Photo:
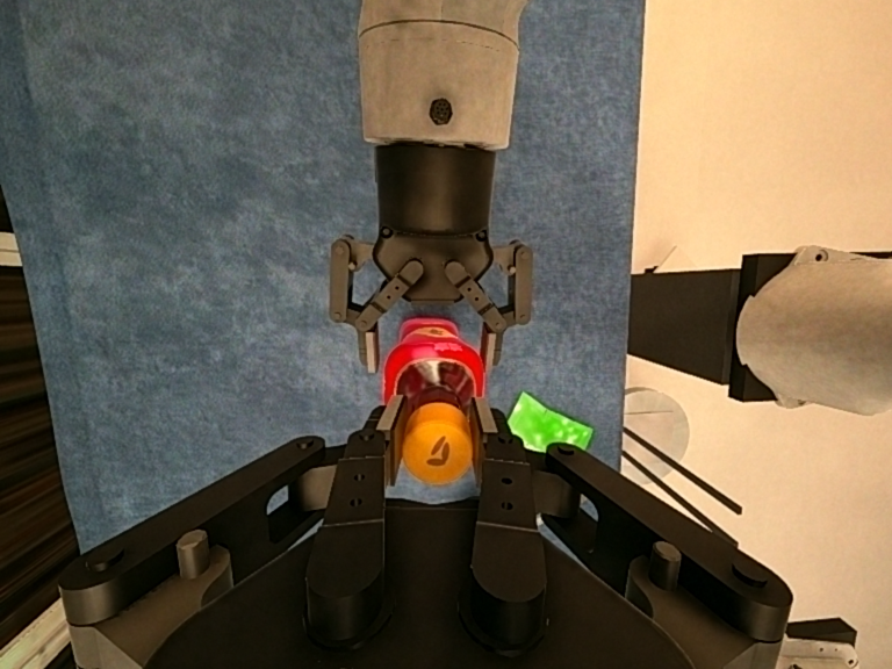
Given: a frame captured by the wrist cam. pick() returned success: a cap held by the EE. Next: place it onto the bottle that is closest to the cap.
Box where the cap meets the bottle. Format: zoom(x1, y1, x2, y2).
zoom(390, 340, 510, 460)
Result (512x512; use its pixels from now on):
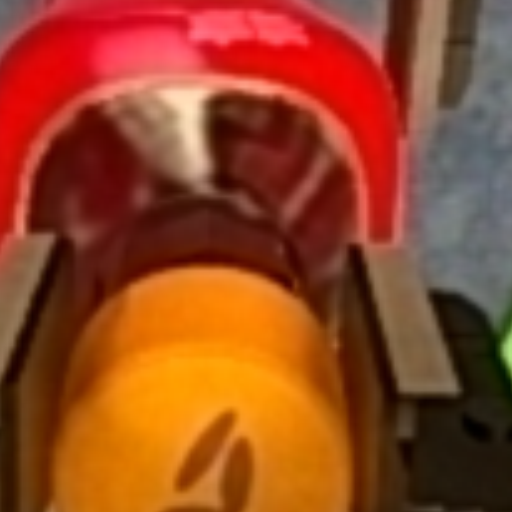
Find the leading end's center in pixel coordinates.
x=204, y=396
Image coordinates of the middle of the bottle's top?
x=209, y=356
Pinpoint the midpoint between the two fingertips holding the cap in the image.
x=205, y=350
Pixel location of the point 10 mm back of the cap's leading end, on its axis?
x=203, y=444
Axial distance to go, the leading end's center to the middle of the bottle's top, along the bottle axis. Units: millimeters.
4.6 mm
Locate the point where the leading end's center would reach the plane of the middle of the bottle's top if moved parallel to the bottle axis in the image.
x=202, y=378
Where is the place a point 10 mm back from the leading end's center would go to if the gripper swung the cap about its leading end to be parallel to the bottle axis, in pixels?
x=209, y=437
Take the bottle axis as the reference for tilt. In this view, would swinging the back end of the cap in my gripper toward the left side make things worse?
Yes
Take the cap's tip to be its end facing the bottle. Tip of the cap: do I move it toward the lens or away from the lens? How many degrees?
Away from the lens, 3°
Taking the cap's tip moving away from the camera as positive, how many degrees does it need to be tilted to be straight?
3°
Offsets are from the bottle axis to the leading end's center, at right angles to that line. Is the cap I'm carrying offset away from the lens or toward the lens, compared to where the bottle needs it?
It's offset away from the lens.
